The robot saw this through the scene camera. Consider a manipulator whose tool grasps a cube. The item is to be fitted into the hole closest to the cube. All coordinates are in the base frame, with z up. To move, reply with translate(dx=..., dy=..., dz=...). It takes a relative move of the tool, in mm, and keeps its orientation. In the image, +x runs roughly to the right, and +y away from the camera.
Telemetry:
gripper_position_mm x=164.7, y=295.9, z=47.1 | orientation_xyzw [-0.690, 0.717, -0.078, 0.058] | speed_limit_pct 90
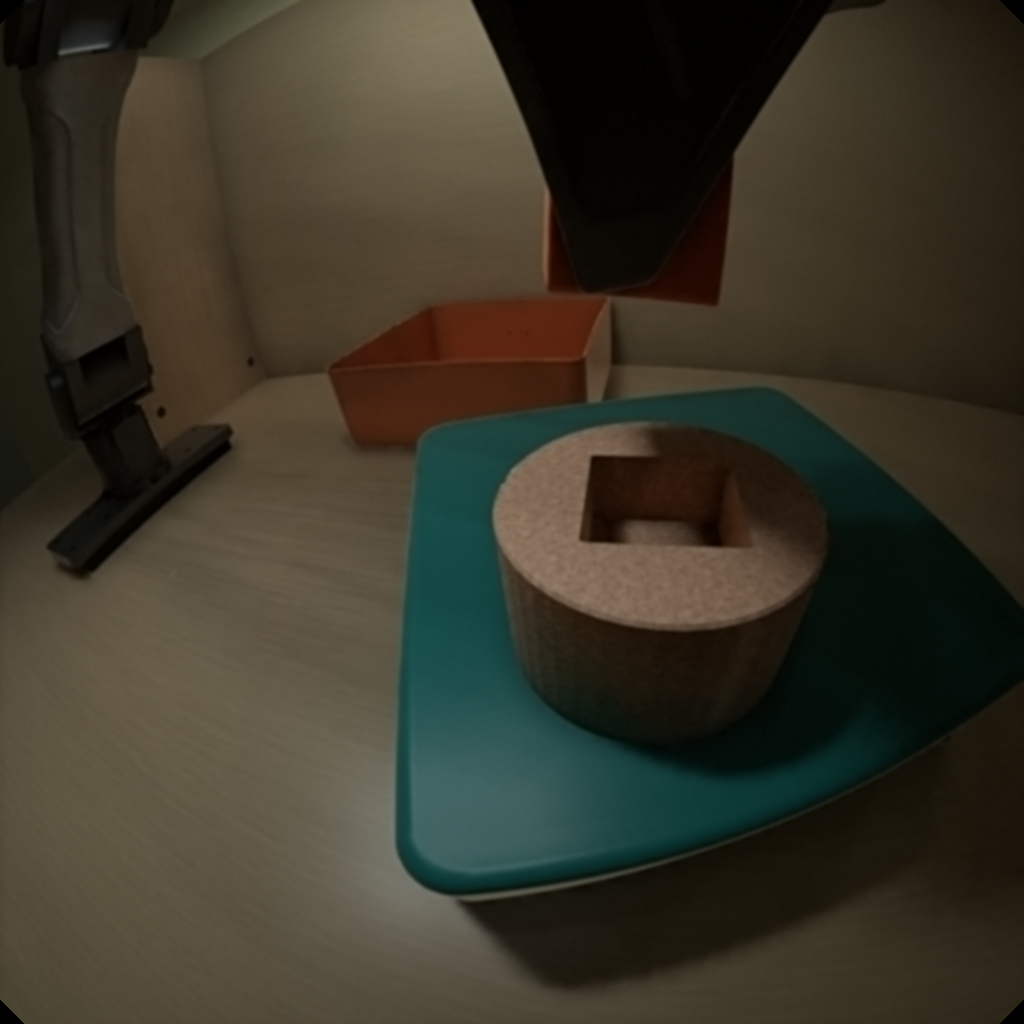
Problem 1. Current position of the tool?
x=164.7, y=295.9, z=47.1
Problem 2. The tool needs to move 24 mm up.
translate(dx=0.0, dy=0.0, dz=24.0)
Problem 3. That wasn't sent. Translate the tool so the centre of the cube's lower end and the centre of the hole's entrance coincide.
translate(dx=7.4, dy=-18.6, dz=-36.5)
